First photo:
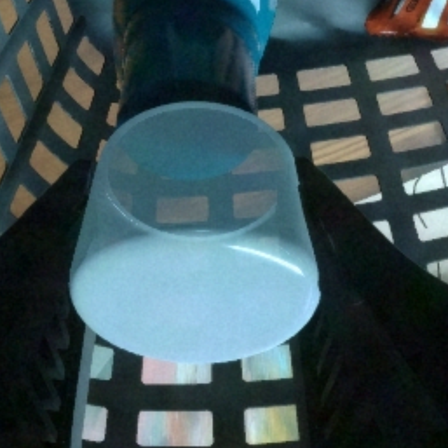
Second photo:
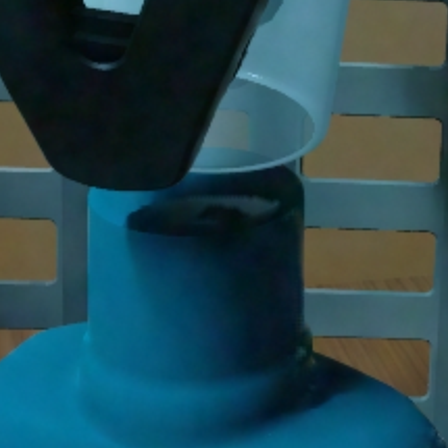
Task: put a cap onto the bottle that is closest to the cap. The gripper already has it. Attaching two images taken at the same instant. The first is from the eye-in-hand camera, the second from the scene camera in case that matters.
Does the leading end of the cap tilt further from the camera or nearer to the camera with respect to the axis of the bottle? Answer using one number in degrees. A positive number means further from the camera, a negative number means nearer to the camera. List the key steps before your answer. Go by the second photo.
If it were straight, the cap would be seen about 69° from end-on
It's seen about 67° from end-on
Its back end leans 69 - 67 = 2° nearer to the camera, so its leading end points further from the camera
Answer: 2

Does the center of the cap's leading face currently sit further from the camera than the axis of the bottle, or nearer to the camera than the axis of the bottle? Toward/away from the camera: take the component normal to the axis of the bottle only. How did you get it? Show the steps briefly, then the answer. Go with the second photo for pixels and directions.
The second photo: leading end at (189, 114), bottle at (197, 182)
The first photo: leading end at (196, 179), bottle at (186, 138)
Let g be the gap along the axis, d the offset away from the second photo's camera, and s the offset to the right in the second photo
s ≈ -0.9 mm
In the second photo it looks 8.0 mm out along the axis: 0.92 g + 0.4 d = 8.0
In the first photo it looks 1.9 mm across the axis (right is positive): -0.93 d - 0.36 s = 1.9
Solving: g = 9.4 mm, d = -1.7 mm
Answer: nearer

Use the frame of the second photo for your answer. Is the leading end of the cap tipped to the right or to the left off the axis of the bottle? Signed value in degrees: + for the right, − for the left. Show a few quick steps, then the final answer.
Leading end at (189, 114)
10 mm back along its center line: (198, 36)
If it were straight, that would be at (189, 34)
The difference has a component of 9.5 px to the right
At about 8.79 px/mm, that's 9.5 / 8.79 = 1.1 mm
Its back end leans asin(1.1 / 10) = 6° that way, so its leading end points to the left
Answer: -6
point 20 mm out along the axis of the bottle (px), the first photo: (183, 227)
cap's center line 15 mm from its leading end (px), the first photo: (195, 245)
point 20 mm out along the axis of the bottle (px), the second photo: (197, 26)
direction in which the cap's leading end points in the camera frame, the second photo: [-0.17, 0.94, 0.28]
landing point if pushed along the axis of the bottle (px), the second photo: (190, 188)
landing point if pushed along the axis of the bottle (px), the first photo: (197, 139)
